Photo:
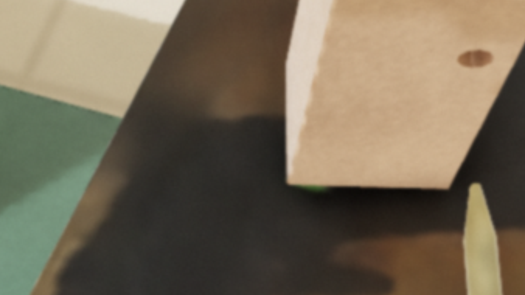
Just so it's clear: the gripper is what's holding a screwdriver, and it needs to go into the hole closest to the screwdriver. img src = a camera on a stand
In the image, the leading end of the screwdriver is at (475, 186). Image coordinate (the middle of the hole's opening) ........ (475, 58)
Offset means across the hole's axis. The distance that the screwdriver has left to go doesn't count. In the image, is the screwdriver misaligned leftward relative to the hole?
Yes
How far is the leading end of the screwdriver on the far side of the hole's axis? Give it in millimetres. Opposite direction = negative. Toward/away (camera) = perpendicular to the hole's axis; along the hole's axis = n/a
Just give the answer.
-5.9
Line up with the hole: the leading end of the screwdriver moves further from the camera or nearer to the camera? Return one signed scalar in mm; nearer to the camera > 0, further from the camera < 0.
-5.9
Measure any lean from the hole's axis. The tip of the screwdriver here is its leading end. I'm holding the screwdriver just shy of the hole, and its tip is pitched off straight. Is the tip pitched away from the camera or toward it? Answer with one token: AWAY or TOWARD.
AWAY
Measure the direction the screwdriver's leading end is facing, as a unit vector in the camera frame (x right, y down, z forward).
[-0.07, -0.78, 0.62]
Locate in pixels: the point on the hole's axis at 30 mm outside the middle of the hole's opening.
(486, 196)
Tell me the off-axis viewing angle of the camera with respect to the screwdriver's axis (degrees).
53 degrees
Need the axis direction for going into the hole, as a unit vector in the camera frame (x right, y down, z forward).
[-0.06, -0.90, 0.42]
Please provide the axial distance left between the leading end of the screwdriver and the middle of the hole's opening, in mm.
30.2 mm
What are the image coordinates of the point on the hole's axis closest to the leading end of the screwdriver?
(486, 197)
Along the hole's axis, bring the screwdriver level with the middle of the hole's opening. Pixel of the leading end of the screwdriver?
(464, 45)
